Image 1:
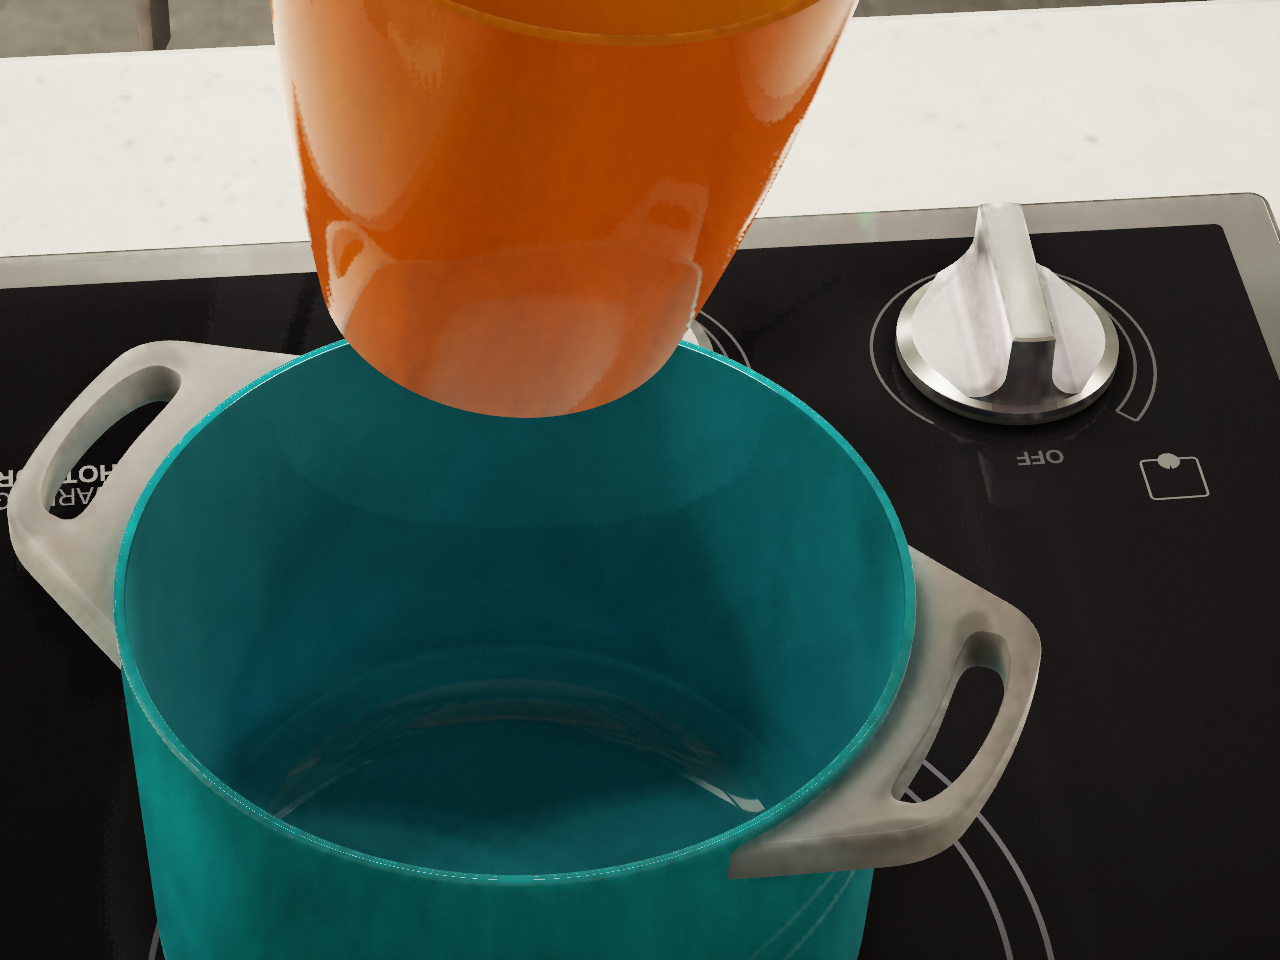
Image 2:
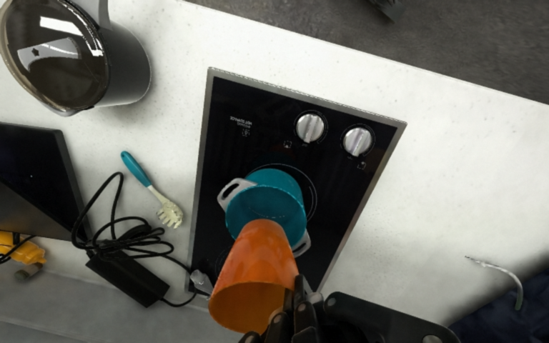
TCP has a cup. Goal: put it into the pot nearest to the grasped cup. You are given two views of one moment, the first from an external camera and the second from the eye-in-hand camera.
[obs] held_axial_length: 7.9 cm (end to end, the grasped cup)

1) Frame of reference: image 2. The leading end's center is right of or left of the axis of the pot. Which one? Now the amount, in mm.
0.5 mm right
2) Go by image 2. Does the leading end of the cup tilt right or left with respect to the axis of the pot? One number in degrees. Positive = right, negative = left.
-5
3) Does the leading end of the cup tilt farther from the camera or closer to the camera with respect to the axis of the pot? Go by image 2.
closer
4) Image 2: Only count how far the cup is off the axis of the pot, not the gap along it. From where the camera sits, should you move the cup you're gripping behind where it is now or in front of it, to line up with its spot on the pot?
Behind
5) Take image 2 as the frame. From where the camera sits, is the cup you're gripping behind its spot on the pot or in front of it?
In front
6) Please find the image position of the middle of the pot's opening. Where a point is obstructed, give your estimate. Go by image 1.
(515, 575)
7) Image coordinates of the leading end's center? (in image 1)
(504, 286)
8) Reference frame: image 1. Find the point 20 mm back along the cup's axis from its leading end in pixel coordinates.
(522, 180)
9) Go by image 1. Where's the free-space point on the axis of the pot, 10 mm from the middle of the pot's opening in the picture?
(516, 524)
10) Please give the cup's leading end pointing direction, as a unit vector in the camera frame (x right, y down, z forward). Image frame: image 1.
[-0.14, 0.66, 0.74]
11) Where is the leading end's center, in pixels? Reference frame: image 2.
(263, 235)
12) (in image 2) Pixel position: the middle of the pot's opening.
(265, 222)
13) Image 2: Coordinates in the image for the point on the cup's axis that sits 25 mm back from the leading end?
(261, 253)
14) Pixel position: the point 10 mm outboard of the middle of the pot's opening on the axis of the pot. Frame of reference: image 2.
(264, 226)
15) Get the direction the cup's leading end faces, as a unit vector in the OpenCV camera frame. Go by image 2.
[0.00, -0.47, 0.88]
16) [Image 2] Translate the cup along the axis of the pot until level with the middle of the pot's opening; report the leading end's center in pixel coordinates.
(267, 214)
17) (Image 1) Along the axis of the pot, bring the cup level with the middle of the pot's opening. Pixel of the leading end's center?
(502, 507)
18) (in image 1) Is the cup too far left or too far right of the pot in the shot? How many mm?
Left, 1.9 mm
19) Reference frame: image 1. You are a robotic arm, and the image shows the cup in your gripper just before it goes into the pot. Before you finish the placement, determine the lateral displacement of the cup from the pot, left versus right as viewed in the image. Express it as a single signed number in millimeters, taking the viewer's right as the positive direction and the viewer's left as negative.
-1.9 mm
